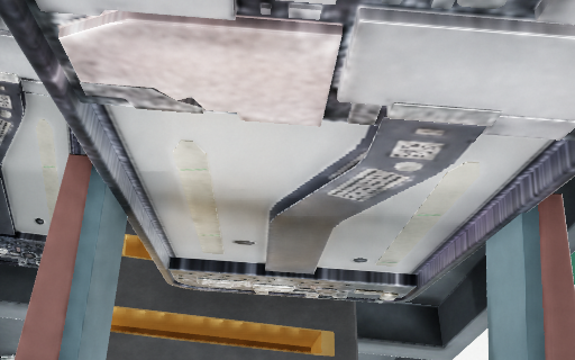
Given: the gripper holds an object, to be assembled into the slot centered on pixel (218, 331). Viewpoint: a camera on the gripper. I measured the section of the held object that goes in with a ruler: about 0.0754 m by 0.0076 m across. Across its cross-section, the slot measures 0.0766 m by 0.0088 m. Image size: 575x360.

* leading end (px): (289, 285)
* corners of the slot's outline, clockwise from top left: (110, 307), (321, 331), (321, 354), (106, 330)
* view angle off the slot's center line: 24 degrees
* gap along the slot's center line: 35.9 mm
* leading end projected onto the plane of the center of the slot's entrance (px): (267, 330)
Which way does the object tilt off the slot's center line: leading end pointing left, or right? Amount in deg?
right, 4 degrees
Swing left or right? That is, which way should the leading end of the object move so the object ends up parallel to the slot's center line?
left
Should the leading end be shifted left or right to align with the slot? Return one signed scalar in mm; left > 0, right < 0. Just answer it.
+16.1
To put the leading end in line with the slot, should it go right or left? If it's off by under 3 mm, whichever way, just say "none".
left
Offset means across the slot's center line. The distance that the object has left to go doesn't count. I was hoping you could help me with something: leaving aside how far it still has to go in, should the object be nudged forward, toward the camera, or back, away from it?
forward
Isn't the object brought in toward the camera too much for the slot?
No
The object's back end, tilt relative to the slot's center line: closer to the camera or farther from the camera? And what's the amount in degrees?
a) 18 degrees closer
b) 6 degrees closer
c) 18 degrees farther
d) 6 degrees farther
a
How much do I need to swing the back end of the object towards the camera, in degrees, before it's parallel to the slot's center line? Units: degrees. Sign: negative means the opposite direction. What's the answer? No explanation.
-18
